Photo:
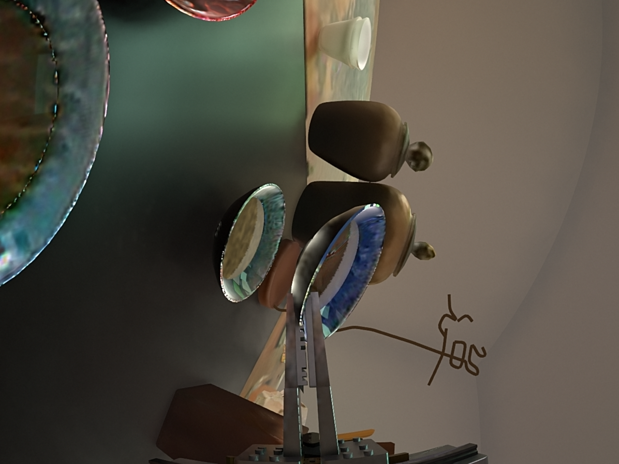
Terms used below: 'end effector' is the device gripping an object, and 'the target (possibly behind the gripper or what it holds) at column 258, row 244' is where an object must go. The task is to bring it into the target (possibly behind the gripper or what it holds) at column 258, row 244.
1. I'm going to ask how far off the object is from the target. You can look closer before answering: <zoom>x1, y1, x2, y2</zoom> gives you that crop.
<zoom>100, 80, 390, 370</zoom>
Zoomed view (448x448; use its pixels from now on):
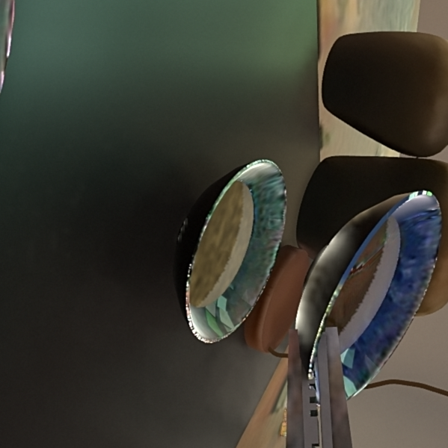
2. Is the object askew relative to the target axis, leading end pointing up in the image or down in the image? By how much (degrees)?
Up, 7°
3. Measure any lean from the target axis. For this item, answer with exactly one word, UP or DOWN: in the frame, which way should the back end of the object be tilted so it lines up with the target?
UP
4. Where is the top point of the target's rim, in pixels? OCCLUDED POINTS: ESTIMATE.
[275, 169]
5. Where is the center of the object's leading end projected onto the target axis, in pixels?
[330, 285]
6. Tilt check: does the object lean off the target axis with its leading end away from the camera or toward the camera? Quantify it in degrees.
Away, 16°
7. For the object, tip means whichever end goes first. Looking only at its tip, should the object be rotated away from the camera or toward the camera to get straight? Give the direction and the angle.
Toward the camera, 16°
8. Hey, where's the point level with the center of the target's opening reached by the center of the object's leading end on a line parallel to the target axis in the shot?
[233, 241]
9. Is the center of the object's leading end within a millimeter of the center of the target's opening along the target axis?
No
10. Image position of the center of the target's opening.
[244, 254]
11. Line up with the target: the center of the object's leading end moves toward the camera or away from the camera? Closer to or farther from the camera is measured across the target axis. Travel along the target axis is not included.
Away
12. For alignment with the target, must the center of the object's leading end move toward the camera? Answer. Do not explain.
No
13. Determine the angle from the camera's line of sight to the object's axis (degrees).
63°
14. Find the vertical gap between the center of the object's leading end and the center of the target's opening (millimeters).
41.4 mm
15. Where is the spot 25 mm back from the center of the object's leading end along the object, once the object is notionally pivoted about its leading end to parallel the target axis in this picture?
[388, 296]
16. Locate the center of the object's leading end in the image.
[326, 274]
